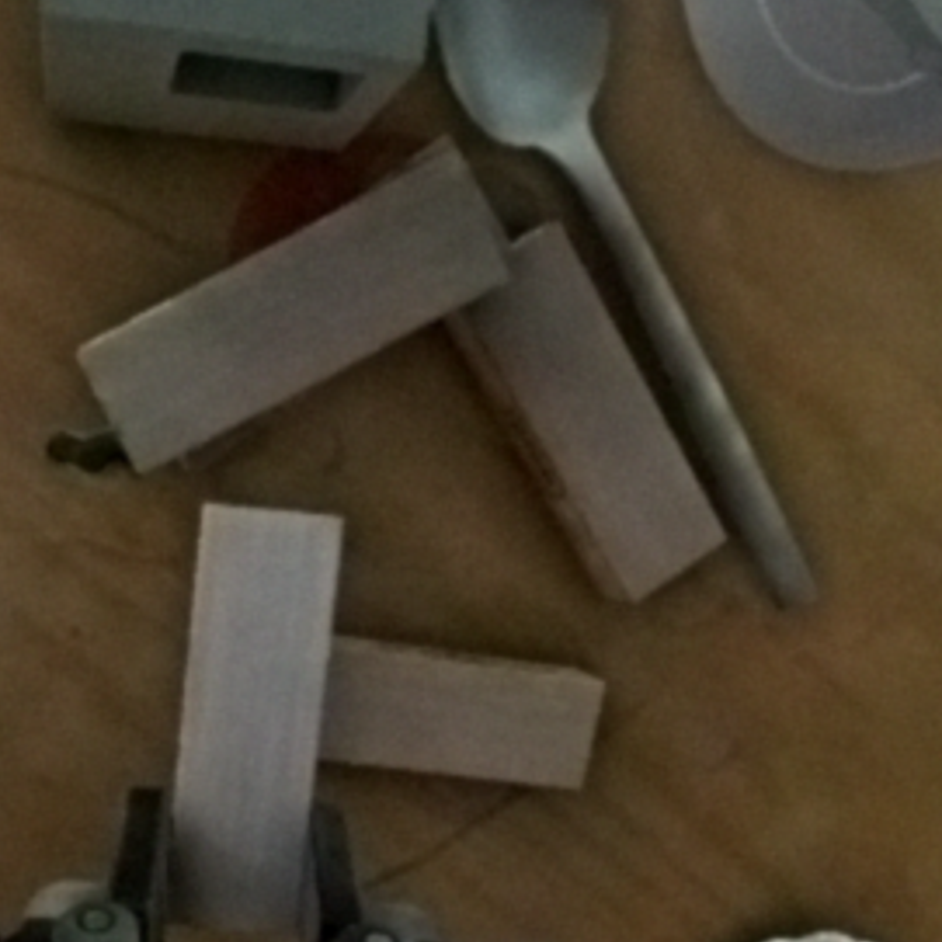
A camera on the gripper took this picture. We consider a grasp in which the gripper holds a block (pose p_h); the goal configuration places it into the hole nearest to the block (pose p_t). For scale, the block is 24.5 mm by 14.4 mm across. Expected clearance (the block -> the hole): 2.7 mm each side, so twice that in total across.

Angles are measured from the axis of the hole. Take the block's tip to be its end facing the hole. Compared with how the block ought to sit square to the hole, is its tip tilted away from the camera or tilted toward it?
Away from the camera
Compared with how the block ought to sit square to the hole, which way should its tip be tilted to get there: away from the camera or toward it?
Toward it
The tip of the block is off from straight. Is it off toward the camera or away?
away
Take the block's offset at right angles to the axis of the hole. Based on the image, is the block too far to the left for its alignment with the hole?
No
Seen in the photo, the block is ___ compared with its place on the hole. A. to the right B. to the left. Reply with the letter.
A
